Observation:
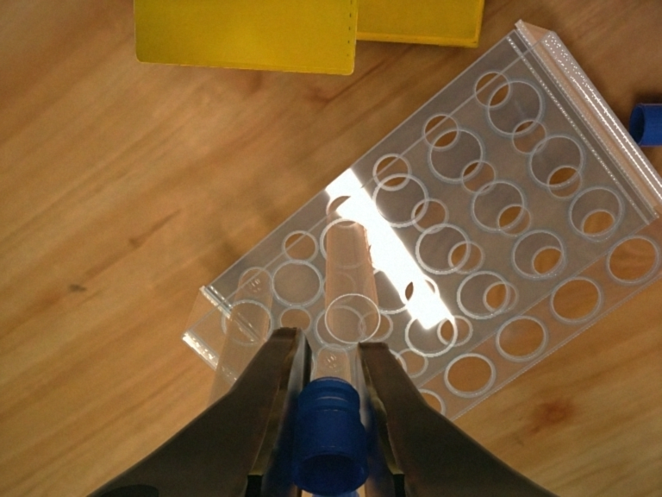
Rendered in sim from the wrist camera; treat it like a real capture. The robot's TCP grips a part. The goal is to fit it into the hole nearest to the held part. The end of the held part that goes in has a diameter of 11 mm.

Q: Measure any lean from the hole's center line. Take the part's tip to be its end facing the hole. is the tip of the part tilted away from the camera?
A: no

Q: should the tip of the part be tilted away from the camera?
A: yes

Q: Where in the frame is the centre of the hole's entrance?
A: (352, 318)

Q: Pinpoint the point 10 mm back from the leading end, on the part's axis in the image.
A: (329, 440)

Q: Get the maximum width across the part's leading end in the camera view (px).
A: 61

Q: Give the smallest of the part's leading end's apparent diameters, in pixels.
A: 39

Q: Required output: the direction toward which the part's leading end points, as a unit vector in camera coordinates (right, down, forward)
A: [0.00, -0.64, 0.77]

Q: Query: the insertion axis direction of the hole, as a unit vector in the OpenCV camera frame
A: [0.01, -0.38, 0.93]

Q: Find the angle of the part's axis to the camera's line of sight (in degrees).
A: 51

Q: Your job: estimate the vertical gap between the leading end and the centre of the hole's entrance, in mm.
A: 28.3

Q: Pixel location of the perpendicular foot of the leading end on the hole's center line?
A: (355, 392)

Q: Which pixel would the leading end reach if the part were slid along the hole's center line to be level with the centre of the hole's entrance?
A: (330, 319)
